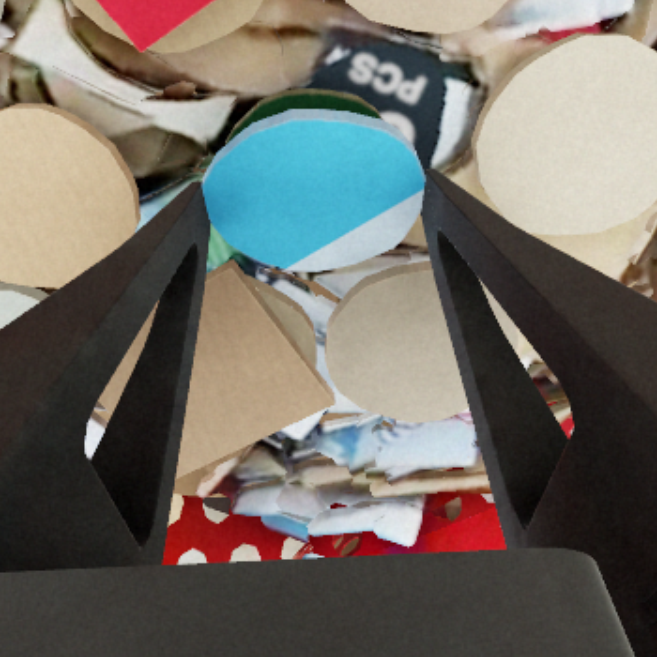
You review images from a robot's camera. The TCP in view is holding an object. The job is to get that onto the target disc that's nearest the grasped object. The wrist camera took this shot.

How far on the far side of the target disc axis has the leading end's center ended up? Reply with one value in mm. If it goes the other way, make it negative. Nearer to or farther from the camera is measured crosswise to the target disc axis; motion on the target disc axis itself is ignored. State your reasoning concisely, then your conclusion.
Leading end at (314, 192), target disc at (313, 180)
Gap along the axis ≈ 8.1 mm
Pushed straight on, it lands at (313, 177)
Its miss has a component of 2.4 px towards the camera
Scale that way ≈ 3.23 px/mm
Offset = 2.4 / 3.23 = 0.7 mm
Answer: -0.7

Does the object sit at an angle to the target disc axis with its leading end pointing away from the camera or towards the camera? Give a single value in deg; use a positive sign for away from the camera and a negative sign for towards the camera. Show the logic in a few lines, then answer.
Leading end at (314, 192)
10 mm back along its center line: (316, 224)
If it were straight, that would be at (315, 214)
The difference has a component of 10.2 px away from the camera
At about 3.64 px/mm, that's 10.2 / 3.64 = 2.8 mm
Its rear end leans asin(2.8 / 10) = 16° that way, so its leading end points towards the camera
Answer: -16

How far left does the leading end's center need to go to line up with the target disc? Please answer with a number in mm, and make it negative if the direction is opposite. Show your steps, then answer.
Leading end at (314, 192), target disc at (313, 180)
Gap along the axis ≈ 8.1 mm
Pushed straight on, it lands at (313, 177)
Its miss has a component of 0.3 px right
Scale that way ≈ 3.58 px/mm
Offset = 0.3 / 3.58 = 0.1 mm
Answer: +0.1

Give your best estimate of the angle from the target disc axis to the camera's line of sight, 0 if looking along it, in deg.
29°
